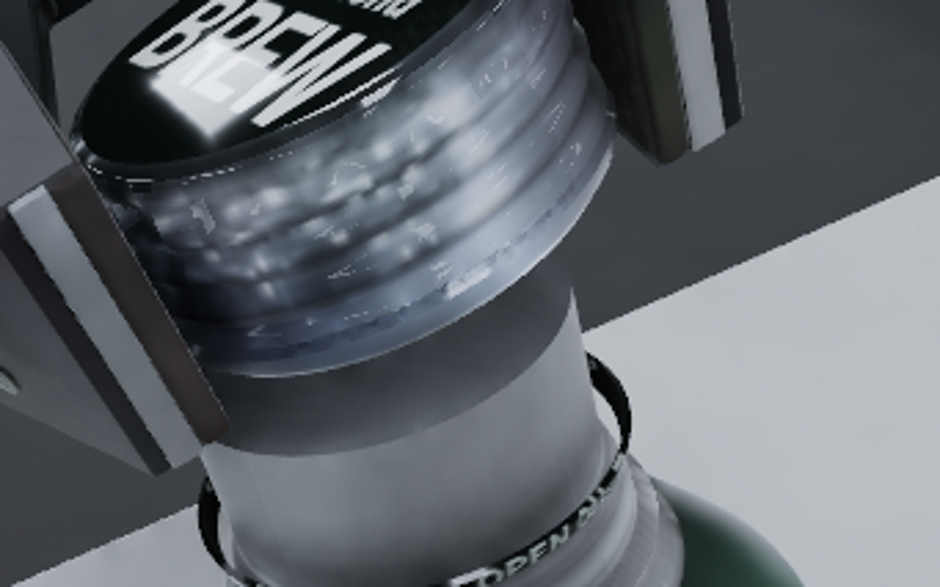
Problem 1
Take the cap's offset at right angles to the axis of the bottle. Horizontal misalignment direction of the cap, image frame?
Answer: right
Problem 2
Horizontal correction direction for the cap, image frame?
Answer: left
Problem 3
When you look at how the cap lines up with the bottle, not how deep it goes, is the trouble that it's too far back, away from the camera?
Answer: No
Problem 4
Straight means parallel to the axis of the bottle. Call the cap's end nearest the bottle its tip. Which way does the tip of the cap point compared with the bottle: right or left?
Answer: Right
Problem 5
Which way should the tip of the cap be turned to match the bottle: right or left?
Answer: Left
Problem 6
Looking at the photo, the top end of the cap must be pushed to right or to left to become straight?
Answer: right
